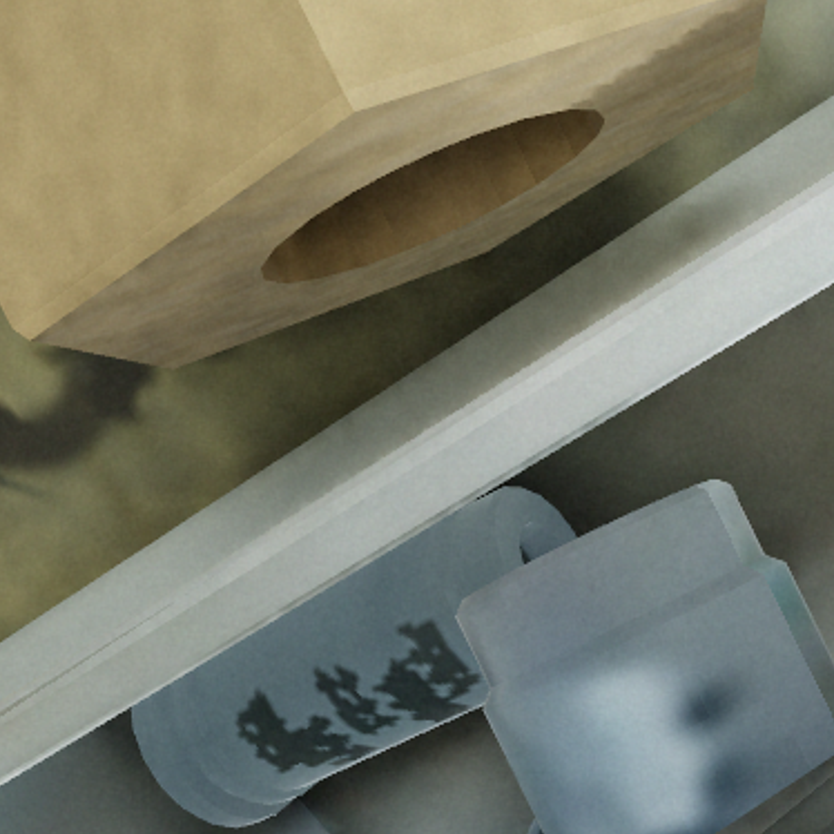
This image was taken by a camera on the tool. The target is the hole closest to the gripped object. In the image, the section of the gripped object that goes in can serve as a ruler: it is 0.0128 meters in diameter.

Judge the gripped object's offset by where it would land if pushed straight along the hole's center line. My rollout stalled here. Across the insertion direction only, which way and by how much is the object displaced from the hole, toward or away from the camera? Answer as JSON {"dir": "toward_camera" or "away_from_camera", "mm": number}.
{"dir": "toward_camera", "mm": 5}

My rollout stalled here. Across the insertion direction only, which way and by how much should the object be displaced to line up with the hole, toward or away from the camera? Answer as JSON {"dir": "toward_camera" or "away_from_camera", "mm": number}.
{"dir": "away_from_camera", "mm": 5}

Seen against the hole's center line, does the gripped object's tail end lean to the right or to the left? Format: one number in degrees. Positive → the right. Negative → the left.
-0.2

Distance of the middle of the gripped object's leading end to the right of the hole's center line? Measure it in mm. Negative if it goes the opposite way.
-1
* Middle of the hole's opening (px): (436, 199)
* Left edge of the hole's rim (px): (262, 280)
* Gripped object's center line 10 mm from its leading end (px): (704, 776)
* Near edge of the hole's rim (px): (417, 159)
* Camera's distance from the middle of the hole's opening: 7.2 cm
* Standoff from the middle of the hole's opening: 15 mm
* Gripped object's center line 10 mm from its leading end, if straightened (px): (704, 774)
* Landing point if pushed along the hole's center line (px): (411, 180)
